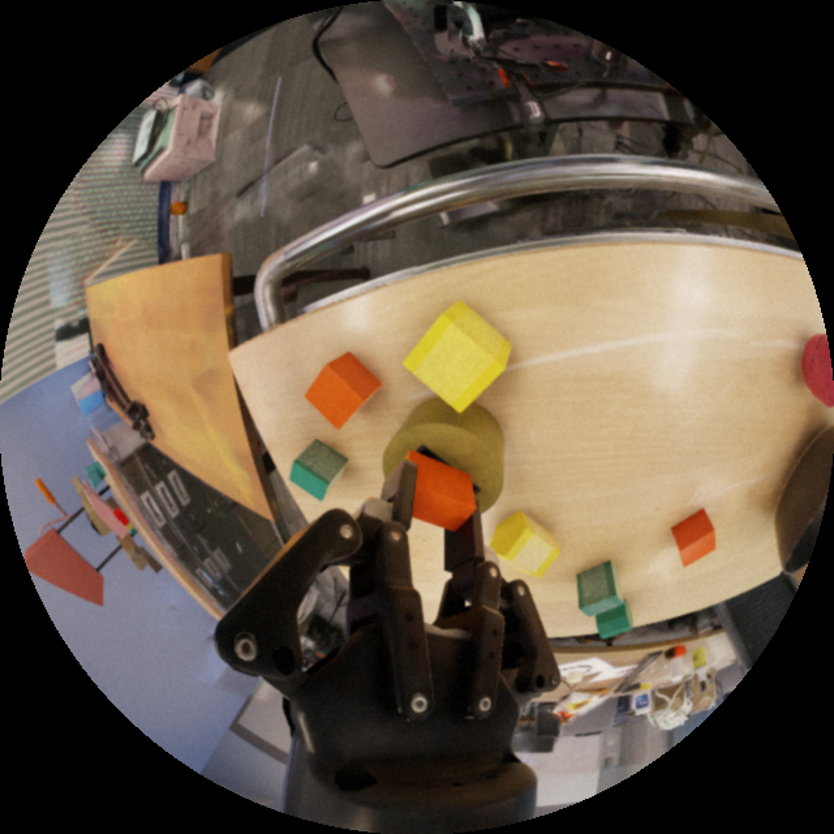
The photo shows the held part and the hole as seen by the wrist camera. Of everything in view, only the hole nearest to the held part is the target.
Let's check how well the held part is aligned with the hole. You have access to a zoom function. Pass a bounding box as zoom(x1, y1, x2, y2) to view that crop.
zoom(350, 390, 520, 560)
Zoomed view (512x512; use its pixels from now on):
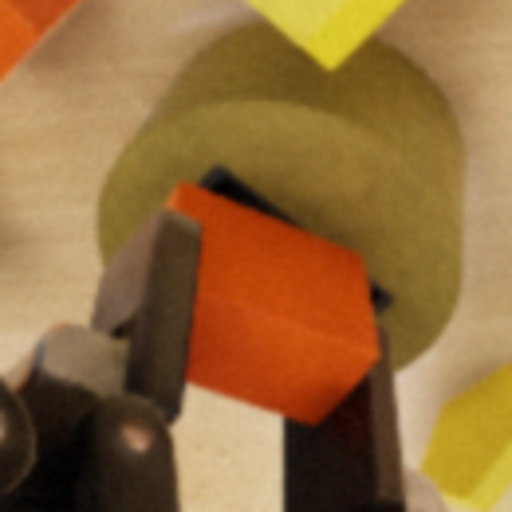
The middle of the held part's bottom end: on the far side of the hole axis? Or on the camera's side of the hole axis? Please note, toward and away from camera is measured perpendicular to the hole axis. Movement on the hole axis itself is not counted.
Camera's side
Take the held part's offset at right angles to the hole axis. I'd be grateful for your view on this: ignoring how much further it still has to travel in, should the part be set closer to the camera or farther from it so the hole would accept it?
farther
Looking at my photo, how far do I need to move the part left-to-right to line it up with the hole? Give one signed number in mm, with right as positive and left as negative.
+5 mm
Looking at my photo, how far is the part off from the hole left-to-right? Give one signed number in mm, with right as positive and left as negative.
-5 mm
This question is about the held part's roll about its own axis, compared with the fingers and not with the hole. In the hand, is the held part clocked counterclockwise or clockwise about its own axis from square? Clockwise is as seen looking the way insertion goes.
Counterclockwise
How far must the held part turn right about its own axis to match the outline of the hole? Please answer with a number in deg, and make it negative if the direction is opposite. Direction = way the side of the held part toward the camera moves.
9
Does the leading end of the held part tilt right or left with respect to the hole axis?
Left
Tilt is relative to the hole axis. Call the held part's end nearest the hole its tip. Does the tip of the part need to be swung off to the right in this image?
Yes.
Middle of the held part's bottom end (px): (251, 251)
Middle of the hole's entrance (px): (272, 267)
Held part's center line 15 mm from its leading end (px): (249, 309)
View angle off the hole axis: 41 degrees
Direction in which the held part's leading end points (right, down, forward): [0.06, -0.50, 0.86]
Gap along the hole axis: 5 mm
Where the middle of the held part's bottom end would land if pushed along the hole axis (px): (257, 236)
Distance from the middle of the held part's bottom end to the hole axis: 8 mm
